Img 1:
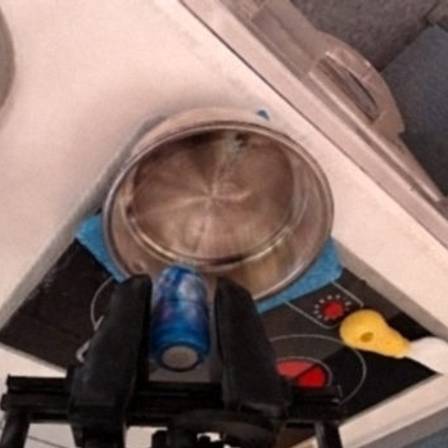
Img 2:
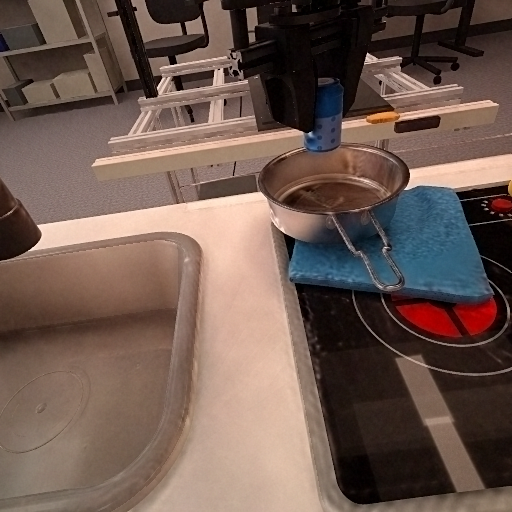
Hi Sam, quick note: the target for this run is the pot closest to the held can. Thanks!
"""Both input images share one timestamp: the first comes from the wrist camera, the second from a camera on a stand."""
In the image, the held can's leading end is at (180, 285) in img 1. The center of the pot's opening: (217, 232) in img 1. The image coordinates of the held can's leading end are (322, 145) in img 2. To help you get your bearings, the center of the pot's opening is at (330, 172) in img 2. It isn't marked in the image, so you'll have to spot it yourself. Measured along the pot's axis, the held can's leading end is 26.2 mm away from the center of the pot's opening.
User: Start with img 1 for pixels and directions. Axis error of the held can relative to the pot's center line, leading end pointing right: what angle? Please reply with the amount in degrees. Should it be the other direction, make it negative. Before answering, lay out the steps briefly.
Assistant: Leading end at (180, 285)
30 mm back along its center line: (179, 346)
If it were straight, that would be at (180, 346)
The difference has a component of 0.5 px left
At about 2.9 px/mm, that's 0.5 / 2.9 = 0.2 mm
Its rear end leans asin(0.2 / 30) = 0° that way
=> 0

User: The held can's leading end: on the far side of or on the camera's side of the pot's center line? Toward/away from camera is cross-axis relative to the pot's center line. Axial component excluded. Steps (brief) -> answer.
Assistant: Img 1: leading end at (180, 285), pot at (217, 232)
Img 2: leading end at (322, 145), pot at (330, 172)
Let g be the gap along the axis, d the offset away from img 1's camera, and s the offset to the right in img 1
s ≈ -16.2 mm
In img 1 it looks 19.2 mm out along the axis: 0.61 g + 0.79 d + 0.05 s = 19.2
In img 2 it looks 15.8 mm out along the axis: 0.89 g - 0.26 d + 0.38 s = 15.8
Solving: g = 26.2 mm, d = 5.1 mm
=> far side
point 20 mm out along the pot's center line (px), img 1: (220, 263)
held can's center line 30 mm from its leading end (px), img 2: (322, 90)
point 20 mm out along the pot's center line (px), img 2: (330, 143)
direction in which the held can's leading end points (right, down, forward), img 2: [0.12, 0.75, 0.65]
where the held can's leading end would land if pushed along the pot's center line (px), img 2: (322, 184)
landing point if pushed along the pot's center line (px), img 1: (179, 243)

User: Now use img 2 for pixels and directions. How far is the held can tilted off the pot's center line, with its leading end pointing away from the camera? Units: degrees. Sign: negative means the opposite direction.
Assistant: 1
